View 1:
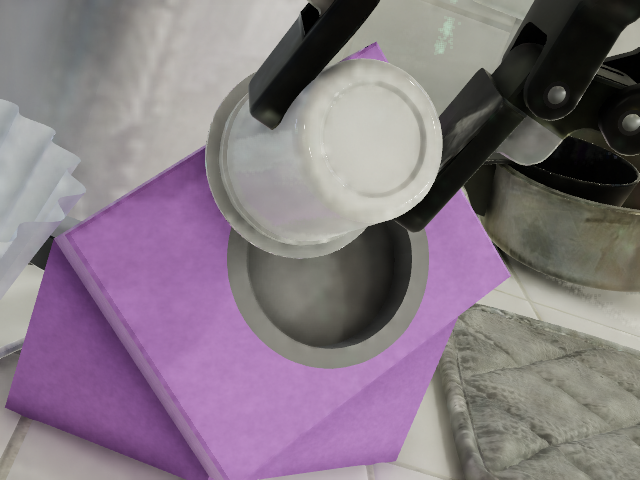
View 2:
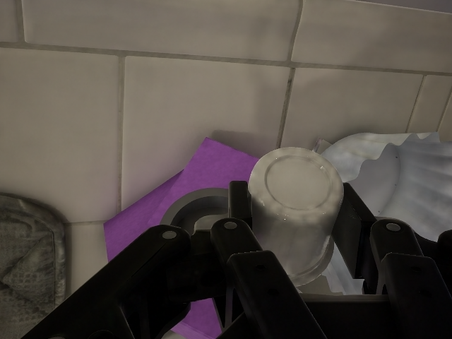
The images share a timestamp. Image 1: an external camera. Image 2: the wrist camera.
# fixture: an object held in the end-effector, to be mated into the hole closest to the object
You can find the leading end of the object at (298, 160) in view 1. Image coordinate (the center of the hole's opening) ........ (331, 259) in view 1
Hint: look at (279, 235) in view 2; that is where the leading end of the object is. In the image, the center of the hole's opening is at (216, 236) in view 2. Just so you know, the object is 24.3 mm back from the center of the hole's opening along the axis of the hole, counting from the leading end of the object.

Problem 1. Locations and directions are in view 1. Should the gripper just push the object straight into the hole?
Not yet. Shift the object 27.4 mm toward the bottom of the picture and 13.9 mm further from the camera. Then push it straight in.

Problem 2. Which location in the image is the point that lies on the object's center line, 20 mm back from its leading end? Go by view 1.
(329, 152)

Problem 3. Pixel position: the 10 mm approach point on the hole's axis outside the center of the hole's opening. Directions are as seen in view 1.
(345, 258)

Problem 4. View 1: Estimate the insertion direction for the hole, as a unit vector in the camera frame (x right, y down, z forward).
[-0.37, 0.04, 0.93]

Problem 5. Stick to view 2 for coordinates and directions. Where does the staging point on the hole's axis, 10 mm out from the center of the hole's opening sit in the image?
(216, 227)

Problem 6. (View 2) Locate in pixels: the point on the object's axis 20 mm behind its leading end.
(287, 214)

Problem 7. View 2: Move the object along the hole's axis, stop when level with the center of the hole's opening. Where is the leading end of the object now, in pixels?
(272, 257)

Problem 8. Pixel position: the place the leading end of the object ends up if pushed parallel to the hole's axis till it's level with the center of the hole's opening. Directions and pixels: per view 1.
(268, 170)

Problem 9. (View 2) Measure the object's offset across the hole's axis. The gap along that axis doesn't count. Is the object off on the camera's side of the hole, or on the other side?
the camera's side

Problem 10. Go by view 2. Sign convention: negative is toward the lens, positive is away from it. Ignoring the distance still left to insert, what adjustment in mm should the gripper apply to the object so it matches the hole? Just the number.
4.2
